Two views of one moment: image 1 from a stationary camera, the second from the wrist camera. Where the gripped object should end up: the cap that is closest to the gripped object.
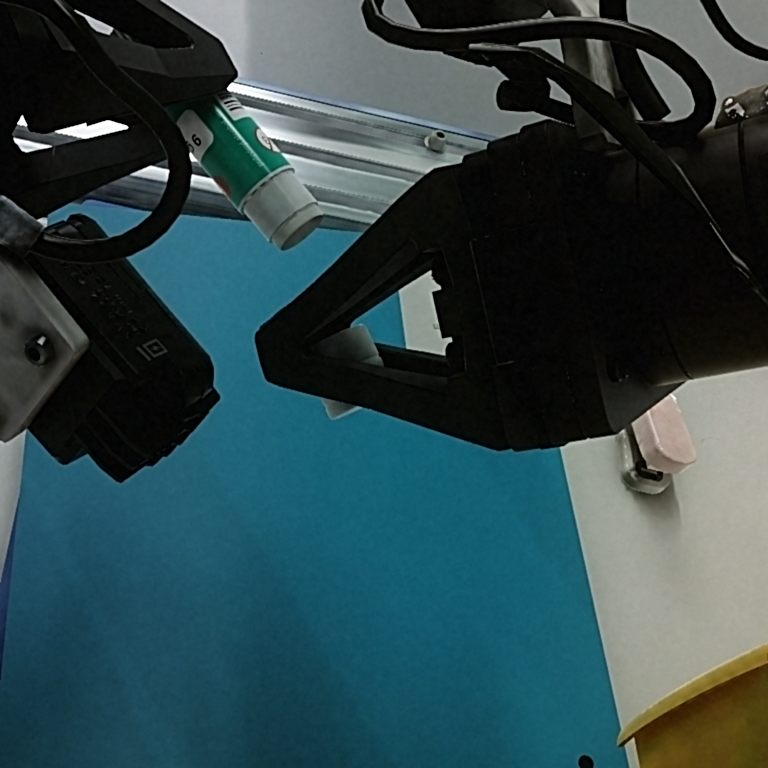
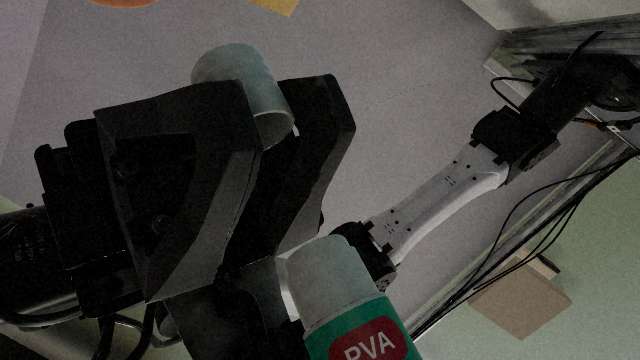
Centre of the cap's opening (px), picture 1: (332, 339)
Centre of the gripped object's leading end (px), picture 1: (302, 233)
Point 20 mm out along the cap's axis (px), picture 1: (301, 274)
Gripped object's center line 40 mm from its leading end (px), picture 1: (212, 124)
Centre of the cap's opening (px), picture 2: (257, 135)
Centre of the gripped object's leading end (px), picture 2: (314, 251)
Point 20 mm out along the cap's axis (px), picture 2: (292, 208)
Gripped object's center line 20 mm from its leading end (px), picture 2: (355, 337)
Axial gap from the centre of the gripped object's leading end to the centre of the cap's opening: 30 mm
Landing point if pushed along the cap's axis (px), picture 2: (263, 143)
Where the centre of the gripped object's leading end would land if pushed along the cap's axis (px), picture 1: (349, 331)

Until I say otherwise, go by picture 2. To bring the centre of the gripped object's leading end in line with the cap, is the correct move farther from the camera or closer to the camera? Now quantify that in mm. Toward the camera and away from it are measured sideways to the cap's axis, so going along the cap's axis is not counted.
Closer, 5 mm

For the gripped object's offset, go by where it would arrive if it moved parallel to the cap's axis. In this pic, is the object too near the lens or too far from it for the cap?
Too far

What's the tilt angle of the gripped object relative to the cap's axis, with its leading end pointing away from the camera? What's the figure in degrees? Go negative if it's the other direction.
14

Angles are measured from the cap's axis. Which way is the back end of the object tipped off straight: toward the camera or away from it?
The back end is tipped toward the camera.

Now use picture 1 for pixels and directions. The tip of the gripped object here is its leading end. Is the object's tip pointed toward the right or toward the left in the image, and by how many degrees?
Toward the right, 14°

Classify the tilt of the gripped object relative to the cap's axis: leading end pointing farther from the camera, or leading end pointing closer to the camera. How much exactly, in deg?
0°
